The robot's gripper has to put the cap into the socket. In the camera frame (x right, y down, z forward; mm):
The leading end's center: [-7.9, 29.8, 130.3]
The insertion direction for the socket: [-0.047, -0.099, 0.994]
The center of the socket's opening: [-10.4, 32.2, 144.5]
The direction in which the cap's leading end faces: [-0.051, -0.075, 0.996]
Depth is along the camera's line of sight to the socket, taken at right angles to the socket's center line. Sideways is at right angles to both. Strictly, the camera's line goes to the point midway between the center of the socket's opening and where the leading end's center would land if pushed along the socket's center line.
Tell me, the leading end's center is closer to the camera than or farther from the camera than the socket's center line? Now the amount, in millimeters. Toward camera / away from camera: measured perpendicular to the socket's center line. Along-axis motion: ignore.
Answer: 4 mm closer
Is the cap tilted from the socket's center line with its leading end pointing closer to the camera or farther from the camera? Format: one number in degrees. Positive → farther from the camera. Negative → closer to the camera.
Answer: 1
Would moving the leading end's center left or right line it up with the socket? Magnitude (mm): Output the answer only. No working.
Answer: 2 mm left
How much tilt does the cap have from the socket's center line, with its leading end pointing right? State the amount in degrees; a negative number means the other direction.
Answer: 0
